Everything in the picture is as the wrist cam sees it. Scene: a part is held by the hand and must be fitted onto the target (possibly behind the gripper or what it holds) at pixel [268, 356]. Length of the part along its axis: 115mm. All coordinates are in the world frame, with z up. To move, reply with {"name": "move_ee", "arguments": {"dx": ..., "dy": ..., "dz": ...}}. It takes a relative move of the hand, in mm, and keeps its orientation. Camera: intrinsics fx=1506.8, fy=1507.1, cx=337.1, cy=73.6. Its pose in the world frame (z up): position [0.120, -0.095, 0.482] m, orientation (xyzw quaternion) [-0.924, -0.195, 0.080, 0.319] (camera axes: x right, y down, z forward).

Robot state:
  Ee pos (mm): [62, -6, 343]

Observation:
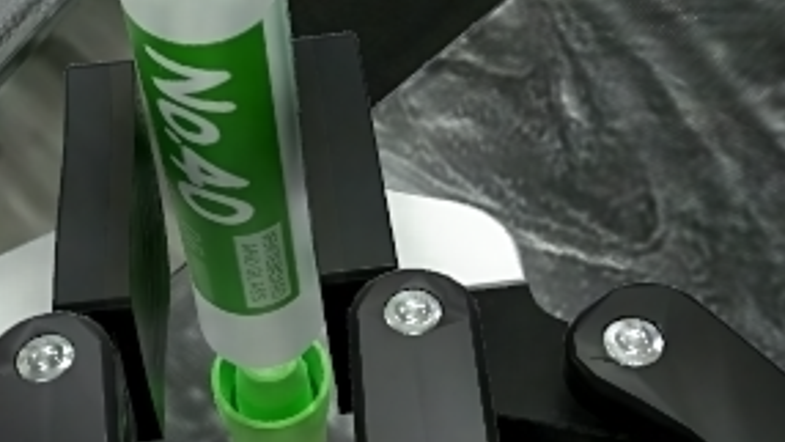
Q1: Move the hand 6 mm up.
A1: {"name": "move_ee", "arguments": {"dx": 0, "dy": 0, "dz": 6}}

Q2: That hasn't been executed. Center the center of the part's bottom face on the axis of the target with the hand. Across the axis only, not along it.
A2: {"name": "move_ee", "arguments": {"dx": 0, "dy": 1, "dz": 0}}
